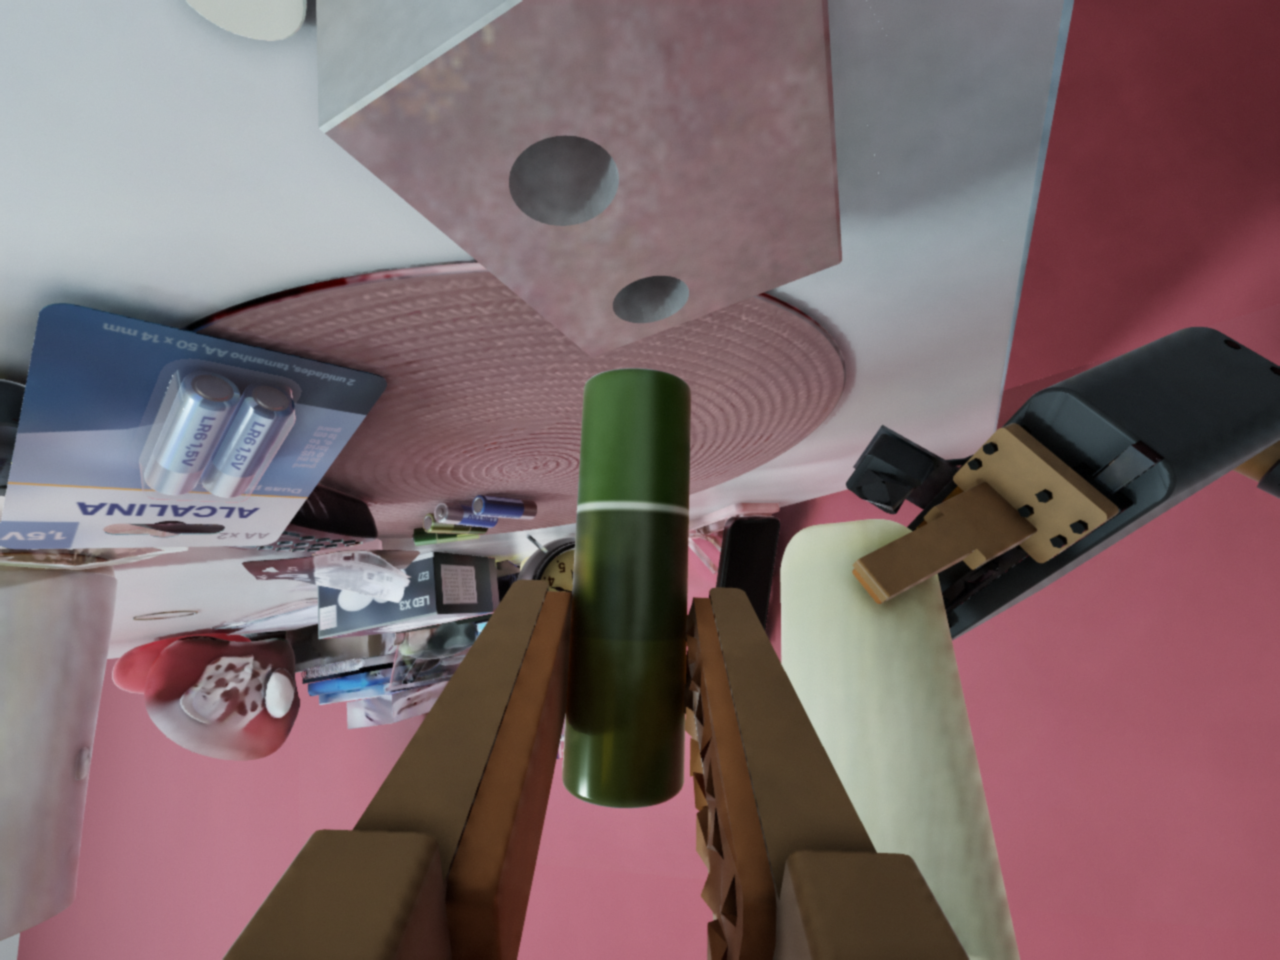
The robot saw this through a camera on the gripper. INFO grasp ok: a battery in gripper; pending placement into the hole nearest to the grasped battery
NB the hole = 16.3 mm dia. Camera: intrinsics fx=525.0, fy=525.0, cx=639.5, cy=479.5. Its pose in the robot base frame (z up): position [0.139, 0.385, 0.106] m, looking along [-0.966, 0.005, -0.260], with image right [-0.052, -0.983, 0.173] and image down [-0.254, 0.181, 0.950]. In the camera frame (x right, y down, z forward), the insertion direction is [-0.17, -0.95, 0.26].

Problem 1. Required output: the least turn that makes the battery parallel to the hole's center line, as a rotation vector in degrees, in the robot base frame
[12, 5, 0]
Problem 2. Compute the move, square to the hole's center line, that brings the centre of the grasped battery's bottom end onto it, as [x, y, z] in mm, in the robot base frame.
[0.3, 5.3, 0.0]
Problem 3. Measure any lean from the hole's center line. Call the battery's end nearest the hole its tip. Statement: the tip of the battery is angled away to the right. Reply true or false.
true
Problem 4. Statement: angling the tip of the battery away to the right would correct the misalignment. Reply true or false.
false
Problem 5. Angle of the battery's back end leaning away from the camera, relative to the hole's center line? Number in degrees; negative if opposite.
5
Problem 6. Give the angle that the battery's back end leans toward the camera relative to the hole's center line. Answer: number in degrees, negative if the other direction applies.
-5
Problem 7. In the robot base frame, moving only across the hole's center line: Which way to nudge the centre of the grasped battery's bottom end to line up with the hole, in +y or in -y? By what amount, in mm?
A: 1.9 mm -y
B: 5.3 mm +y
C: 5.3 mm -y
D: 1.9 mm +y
B
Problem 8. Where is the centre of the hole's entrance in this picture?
[564, 185]
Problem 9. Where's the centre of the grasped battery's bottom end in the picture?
[638, 376]
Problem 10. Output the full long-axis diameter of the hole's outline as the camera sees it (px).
110 px
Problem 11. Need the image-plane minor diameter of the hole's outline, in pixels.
90 px
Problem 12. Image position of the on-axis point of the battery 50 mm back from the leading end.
[622, 784]
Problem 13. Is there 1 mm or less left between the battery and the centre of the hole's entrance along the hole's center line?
No
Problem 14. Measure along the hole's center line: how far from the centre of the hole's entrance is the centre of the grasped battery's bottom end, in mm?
32.6 mm
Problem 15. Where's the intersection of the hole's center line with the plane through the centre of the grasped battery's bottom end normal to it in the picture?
[598, 383]
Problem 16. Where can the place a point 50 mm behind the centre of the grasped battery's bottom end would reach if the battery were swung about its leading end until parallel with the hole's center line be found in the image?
[717, 791]
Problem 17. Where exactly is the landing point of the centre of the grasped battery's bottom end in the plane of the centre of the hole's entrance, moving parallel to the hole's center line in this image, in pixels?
[600, 180]
